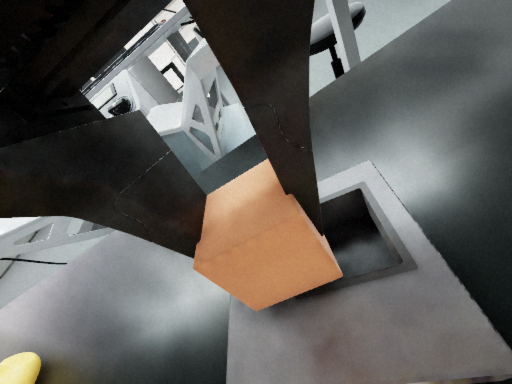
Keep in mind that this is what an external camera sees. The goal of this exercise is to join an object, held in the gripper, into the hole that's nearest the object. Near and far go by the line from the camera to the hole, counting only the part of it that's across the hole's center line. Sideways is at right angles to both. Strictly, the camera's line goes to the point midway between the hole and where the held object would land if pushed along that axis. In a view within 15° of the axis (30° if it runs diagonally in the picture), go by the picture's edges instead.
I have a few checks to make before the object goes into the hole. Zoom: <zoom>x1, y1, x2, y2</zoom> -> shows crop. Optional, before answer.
<zoom>120, 60, 410, 350</zoom>
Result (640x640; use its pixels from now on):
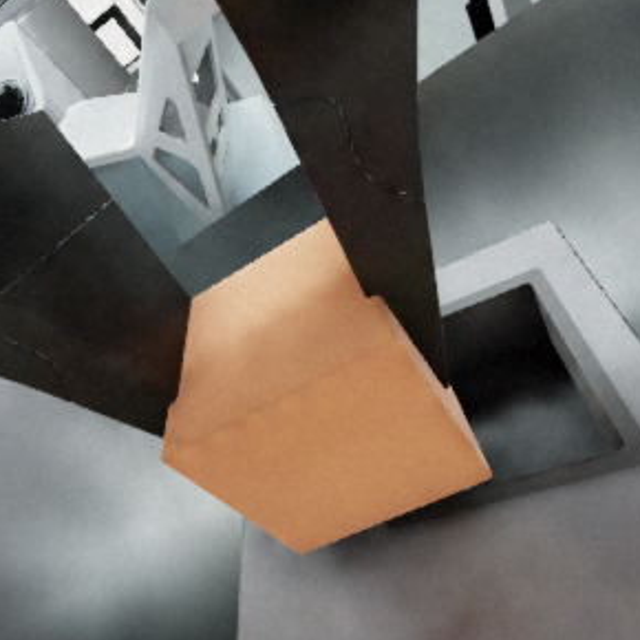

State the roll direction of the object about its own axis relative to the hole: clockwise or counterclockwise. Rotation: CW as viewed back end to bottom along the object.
counterclockwise

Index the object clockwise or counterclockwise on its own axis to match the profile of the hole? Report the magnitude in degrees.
clockwise, 6°
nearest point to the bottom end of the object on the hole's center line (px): (465,379)
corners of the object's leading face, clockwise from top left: (285,400), (424,329), (495,479), (299,557)
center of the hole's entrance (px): (469,386)
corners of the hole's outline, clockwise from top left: (367,346), (529,281), (627,447), (398,508)
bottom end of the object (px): (368,431)
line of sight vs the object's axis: 40°

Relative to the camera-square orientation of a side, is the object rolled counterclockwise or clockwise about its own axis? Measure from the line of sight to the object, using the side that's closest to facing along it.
clockwise
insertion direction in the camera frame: [0.52, 0.60, 0.61]
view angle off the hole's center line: 32°
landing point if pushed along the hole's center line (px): (374,436)

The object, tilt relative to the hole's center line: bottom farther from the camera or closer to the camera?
closer

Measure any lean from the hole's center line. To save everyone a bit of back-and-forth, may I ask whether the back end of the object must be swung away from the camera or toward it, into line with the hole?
Toward
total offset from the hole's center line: 20.4 mm
